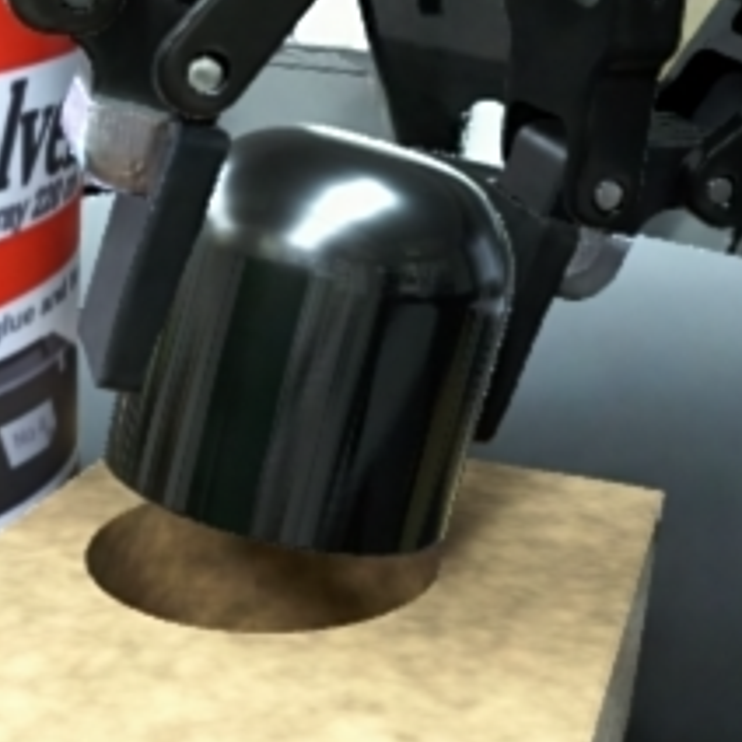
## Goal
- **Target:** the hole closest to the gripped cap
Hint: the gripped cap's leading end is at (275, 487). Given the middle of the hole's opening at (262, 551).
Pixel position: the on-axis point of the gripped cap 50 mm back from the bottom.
(366, 156)

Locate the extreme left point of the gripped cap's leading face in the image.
(103, 449)

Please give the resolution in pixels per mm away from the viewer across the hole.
2.6

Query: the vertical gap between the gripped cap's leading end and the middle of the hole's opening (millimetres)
12 mm

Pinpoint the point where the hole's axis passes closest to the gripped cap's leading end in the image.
(264, 480)

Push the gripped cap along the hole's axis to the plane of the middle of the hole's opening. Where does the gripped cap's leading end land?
(273, 558)

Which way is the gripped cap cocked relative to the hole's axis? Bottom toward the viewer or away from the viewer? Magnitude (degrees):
toward, 4.1°

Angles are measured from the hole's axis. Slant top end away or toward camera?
toward

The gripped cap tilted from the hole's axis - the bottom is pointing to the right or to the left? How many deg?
left, 11.3°
